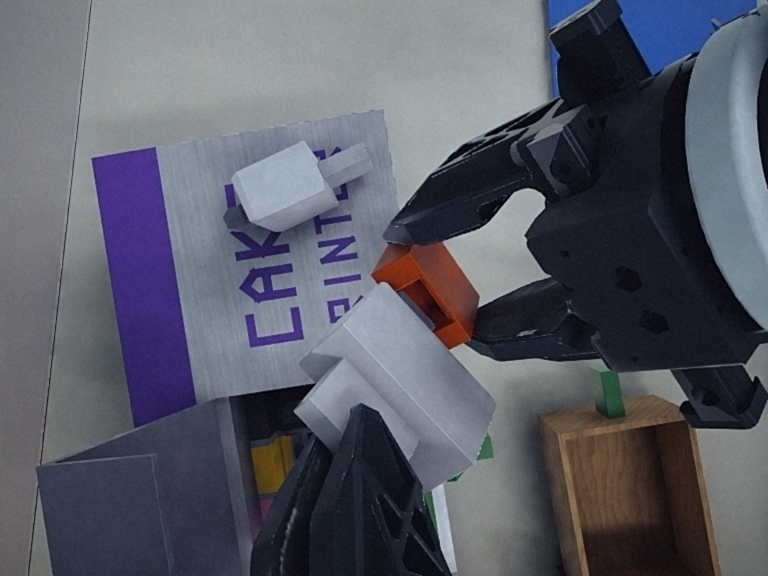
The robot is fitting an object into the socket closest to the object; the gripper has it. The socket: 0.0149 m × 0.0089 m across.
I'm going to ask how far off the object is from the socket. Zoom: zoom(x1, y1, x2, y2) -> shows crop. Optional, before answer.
zoom(300, 220, 490, 410)
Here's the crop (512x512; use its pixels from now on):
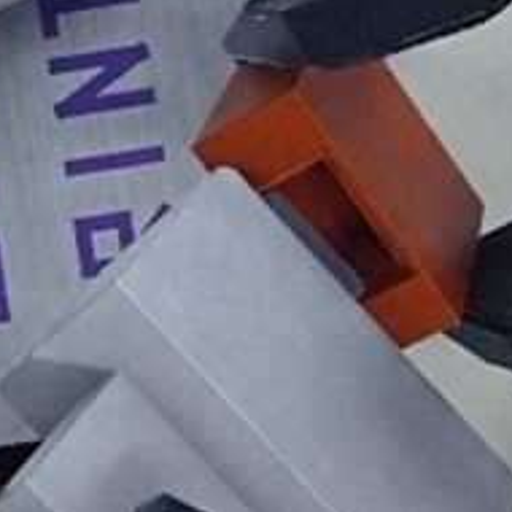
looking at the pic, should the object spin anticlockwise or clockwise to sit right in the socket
clockwise
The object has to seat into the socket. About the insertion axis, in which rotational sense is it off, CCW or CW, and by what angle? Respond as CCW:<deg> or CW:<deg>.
CCW:10.7
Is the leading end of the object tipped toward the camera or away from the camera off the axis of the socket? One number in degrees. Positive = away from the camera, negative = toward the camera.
1.0
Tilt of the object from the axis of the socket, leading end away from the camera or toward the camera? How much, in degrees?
away, 1.0 degrees
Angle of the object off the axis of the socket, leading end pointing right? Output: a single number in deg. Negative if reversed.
7.9
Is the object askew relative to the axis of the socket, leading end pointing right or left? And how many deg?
right, 7.9 degrees
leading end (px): [303, 247]
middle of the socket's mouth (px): [326, 234]
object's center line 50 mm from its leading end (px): [111, 501]
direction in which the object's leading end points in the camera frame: [0.35, -0.38, 0.85]
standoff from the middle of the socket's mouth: 3.9 mm
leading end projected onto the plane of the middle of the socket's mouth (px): [310, 229]
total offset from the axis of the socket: 1.8 mm
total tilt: 7.9 degrees
